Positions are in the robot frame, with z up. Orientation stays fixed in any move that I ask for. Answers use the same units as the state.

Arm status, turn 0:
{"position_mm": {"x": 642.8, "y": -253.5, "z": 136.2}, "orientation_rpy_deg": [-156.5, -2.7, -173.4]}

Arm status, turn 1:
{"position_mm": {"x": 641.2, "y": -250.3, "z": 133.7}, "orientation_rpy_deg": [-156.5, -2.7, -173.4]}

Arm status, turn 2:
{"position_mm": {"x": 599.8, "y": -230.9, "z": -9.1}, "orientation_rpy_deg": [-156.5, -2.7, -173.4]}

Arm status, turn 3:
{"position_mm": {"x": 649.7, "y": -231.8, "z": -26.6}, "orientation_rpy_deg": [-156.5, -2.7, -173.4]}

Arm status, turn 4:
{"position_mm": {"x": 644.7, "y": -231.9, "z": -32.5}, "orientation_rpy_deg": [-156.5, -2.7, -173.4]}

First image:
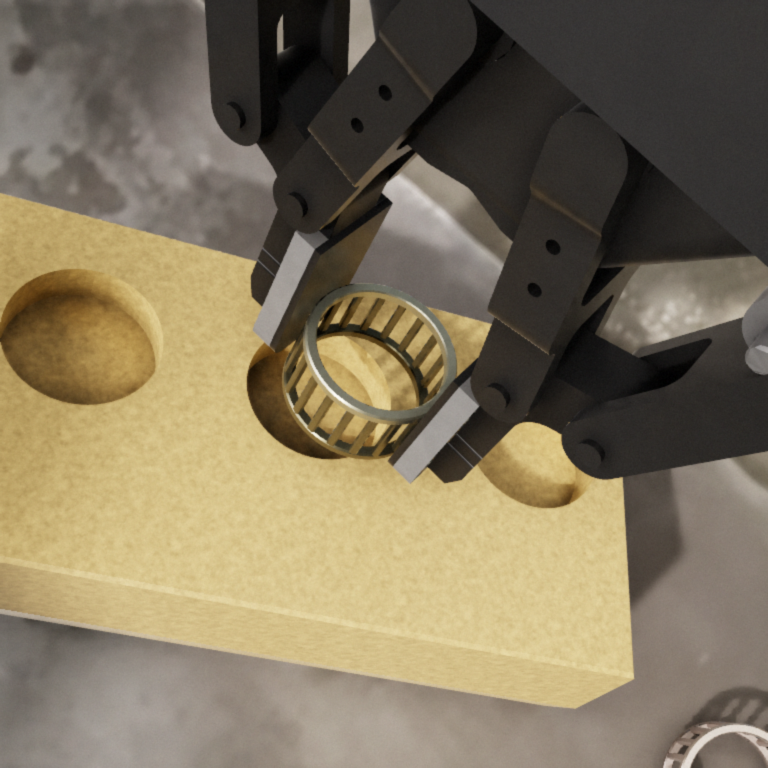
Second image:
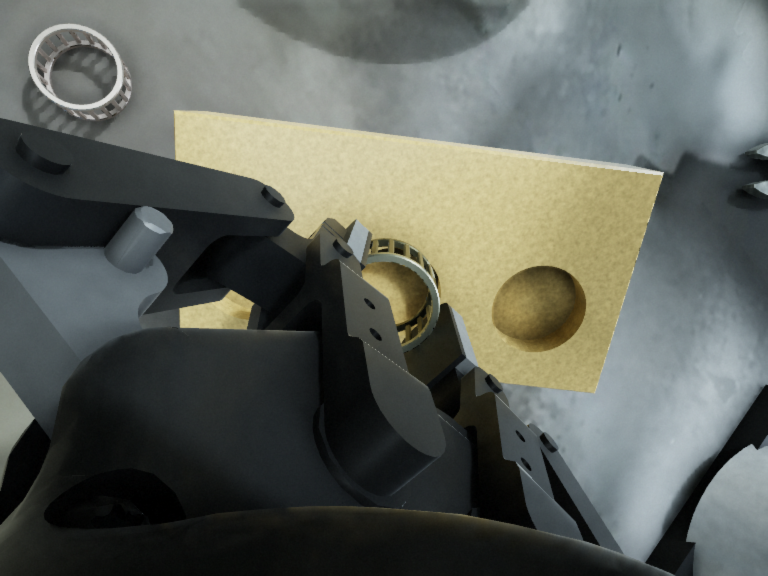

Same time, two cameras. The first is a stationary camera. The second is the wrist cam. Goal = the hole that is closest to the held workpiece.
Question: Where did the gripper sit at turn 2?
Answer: {"x": 599.8, "y": -230.9, "z": -9.1}
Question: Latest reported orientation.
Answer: [-156.5, -2.7, -173.4]
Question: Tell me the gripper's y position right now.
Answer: -231.9
